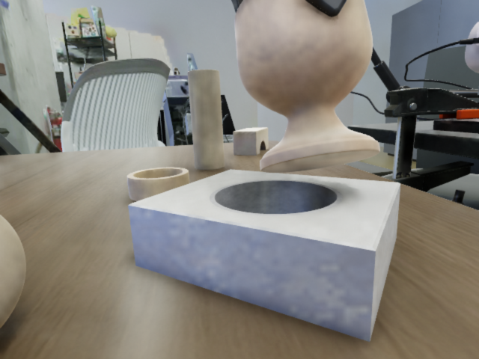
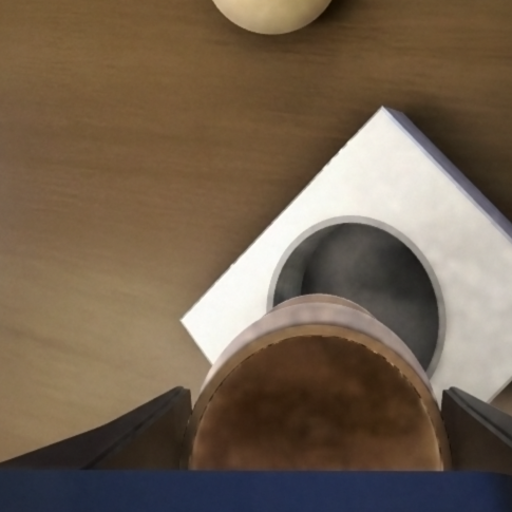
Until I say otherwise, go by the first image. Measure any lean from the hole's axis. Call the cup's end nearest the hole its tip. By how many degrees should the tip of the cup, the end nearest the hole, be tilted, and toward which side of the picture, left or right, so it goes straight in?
8° to the left

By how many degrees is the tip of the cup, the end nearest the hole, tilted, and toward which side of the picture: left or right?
8° to the right

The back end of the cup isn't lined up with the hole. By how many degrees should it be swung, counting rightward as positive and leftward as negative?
+8°

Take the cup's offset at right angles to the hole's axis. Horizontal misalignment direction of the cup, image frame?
right

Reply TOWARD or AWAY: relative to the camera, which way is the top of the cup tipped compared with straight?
AWAY

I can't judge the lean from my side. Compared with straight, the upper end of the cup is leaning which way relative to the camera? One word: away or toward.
away
